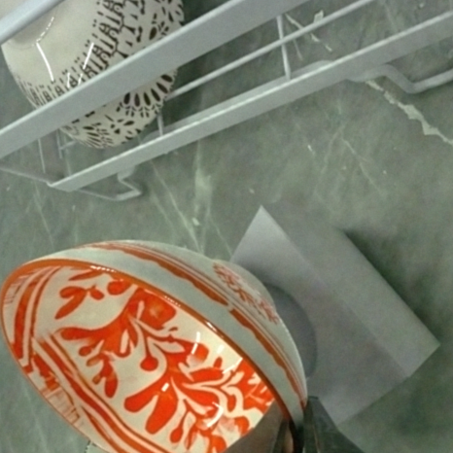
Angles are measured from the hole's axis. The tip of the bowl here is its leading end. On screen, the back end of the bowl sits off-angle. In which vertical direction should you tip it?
Up
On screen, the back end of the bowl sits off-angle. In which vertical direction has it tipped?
Down
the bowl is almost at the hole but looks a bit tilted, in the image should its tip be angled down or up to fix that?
its tip should be angled down.
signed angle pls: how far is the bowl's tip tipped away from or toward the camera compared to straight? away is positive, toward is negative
+5.3°
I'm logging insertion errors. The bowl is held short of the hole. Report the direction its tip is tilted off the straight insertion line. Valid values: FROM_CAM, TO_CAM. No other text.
FROM_CAM
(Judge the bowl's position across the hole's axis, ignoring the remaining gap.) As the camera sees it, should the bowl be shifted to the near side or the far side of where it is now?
the near side
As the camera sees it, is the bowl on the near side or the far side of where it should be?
the far side
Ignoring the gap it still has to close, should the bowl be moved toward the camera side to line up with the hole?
Yes
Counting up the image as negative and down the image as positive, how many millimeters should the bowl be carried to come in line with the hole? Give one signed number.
+21.7 mm
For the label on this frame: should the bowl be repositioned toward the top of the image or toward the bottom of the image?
Bottom
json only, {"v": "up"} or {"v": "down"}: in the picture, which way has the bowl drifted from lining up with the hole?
{"v": "up"}
